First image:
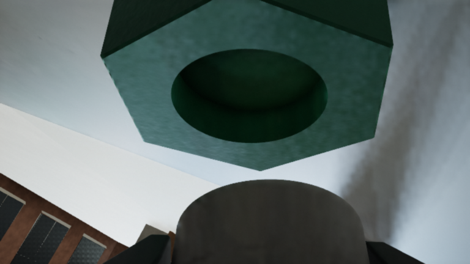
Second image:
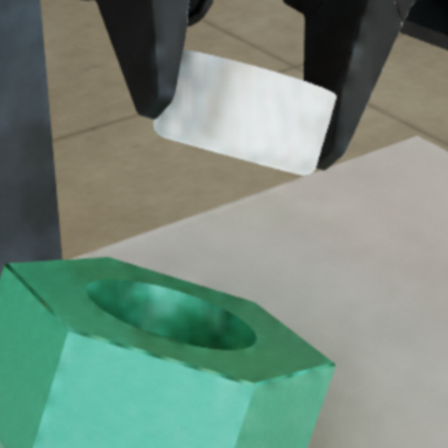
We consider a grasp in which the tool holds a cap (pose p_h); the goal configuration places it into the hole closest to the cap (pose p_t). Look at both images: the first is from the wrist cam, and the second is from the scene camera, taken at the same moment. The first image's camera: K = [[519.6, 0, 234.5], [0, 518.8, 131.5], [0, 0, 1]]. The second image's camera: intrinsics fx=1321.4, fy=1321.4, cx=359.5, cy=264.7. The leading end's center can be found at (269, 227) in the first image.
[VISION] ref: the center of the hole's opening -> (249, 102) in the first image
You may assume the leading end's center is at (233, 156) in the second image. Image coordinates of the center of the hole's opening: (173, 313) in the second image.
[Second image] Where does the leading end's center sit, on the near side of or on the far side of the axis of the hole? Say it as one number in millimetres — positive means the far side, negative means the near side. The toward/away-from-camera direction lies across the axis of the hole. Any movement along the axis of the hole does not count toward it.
+8.4
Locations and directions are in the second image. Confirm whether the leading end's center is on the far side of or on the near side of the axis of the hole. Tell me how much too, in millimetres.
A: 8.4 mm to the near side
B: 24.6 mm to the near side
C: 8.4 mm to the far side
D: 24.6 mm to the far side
C
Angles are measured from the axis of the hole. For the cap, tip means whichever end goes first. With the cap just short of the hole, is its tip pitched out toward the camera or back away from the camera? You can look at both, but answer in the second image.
Out toward the camera
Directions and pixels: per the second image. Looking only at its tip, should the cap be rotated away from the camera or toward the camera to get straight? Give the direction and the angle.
Away from the camera, 8°
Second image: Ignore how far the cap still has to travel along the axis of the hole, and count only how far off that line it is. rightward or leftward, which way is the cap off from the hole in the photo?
rightward
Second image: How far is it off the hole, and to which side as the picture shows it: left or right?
2.0 mm to the right
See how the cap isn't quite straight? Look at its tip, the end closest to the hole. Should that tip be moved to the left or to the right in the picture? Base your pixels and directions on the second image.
Left
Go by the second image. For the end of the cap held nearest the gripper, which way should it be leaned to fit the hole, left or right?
right
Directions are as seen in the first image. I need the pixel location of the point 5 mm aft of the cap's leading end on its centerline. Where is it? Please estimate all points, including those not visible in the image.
(269, 249)
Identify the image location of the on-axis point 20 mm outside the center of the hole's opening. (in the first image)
(246, 170)
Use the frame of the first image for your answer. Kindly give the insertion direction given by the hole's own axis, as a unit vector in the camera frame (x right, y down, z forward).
[0.05, -0.84, 0.53]
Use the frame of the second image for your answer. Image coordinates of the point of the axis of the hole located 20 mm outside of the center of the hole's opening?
(200, 230)
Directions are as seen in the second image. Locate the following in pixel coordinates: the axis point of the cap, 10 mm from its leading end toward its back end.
(245, 113)
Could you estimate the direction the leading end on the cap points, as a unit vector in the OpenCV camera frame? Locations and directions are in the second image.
[-0.26, 0.96, 0.05]
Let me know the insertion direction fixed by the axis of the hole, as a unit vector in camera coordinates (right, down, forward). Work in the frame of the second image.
[-0.32, 0.93, 0.19]
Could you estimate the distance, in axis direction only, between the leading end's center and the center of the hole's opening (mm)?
36.7
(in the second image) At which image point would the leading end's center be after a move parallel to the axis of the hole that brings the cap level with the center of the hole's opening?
(185, 307)
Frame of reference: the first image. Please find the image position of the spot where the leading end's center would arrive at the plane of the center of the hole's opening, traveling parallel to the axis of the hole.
(271, 86)
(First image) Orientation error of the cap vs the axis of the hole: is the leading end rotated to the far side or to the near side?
far side
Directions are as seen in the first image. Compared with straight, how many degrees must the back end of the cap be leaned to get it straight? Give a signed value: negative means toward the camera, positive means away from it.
+9°
